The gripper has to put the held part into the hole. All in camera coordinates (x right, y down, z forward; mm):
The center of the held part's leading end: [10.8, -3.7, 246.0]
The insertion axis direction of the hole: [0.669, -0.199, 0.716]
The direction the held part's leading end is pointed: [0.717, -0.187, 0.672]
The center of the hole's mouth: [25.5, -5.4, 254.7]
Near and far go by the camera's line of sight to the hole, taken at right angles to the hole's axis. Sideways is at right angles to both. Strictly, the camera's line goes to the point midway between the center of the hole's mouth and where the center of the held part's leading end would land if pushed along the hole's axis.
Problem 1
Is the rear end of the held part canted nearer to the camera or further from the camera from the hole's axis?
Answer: Further
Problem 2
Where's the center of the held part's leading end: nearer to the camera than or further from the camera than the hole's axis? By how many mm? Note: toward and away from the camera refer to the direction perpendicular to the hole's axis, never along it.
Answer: Further, 4.3 mm
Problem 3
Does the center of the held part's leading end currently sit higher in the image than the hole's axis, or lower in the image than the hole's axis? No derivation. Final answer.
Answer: Higher
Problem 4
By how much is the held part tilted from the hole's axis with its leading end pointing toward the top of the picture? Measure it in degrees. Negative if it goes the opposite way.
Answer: -1
